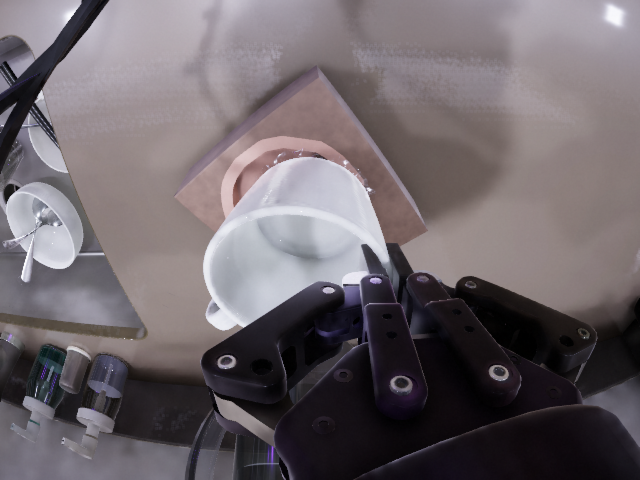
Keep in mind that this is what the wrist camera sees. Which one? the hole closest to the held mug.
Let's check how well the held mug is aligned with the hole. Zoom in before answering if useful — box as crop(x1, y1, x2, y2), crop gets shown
crop(190, 80, 440, 330)
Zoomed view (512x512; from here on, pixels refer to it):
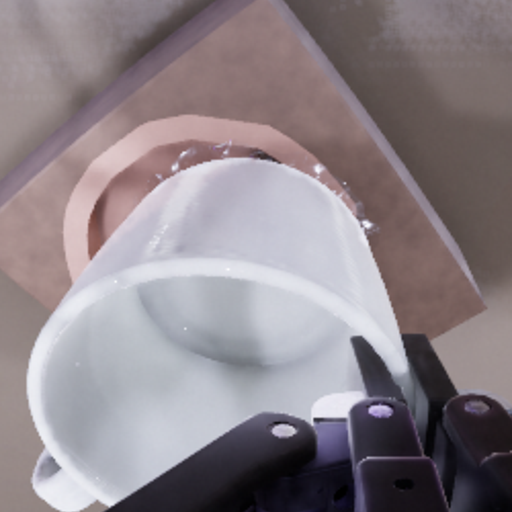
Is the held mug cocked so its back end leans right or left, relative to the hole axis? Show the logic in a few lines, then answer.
Leading end at (248, 264)
50 mm back along its center line: (229, 373)
If it were straight, that would be at (252, 379)
The difference has a component of 23.1 px left
At about 4.07 px/mm, that's 23.1 / 4.07 = 5.7 mm
Its back end leans asin(5.7 / 50) = 7° that way, so its leading end points right
=> Left
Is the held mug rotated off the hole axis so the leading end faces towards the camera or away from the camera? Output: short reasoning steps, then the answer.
Leading end at (248, 264)
50 mm back along its center line: (229, 373)
If it were straight, that would be at (252, 379)
The difference has a component of 5.4 px towards the camera
At about 2.92 px/mm, that's 5.4 / 2.92 = 1.8 mm
Its back end leans asin(1.8 / 50) = 2° that way, so its leading end points away from the camera
=> Away
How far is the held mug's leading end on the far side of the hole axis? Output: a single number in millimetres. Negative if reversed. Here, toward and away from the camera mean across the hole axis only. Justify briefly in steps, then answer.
Leading end at (248, 264), hole at (209, 254)
Gap along the axis ≈ 13.8 mm
Pushed straight in, it lands at (247, 239)
Its miss has a component of 15.4 px towards the camera
Scale that way ≈ 2.59 px/mm
Offset = 15.4 / 2.59 = 5.9 mm
=> -5.9
